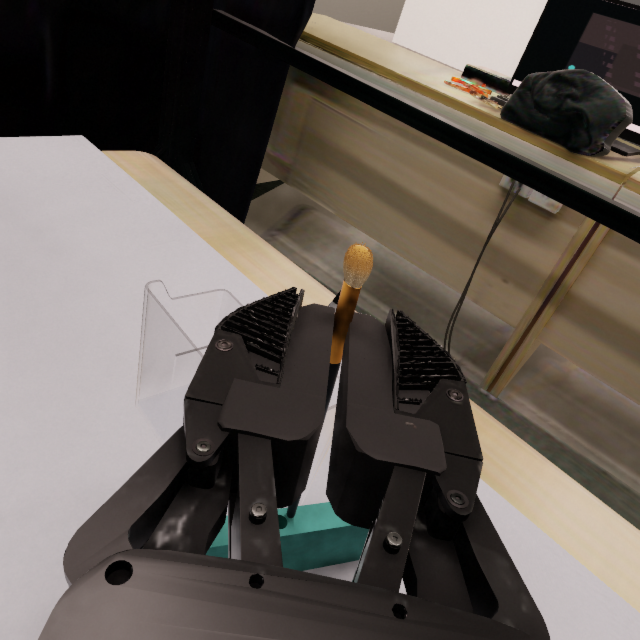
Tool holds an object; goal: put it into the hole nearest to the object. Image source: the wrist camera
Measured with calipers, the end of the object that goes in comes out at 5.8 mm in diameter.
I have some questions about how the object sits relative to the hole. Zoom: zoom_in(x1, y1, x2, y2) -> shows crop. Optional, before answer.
zoom_in(240, 480, 340, 580)
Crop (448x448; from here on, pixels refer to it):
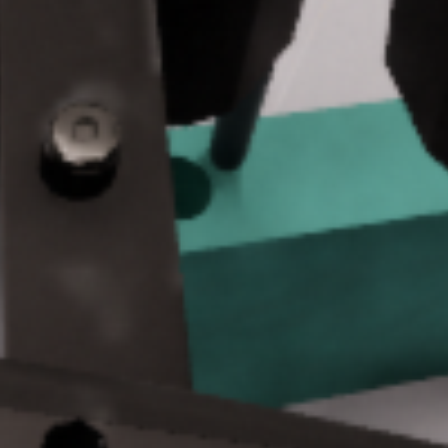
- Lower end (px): (224, 162)
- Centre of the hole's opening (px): (178, 187)
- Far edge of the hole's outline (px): (190, 159)
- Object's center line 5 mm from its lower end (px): (231, 137)
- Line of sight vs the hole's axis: 35°
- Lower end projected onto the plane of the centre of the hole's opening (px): (224, 163)
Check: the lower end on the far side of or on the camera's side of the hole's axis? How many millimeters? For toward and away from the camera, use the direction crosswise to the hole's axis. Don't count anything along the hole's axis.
Far side, 5.6 mm
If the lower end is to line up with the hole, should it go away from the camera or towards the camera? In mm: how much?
Towards, 5.6 mm
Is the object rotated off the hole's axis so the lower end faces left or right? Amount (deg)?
Right, 5°
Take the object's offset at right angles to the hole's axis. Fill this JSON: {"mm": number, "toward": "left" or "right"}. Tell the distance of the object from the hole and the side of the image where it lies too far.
{"mm": 3.8, "toward": "right"}
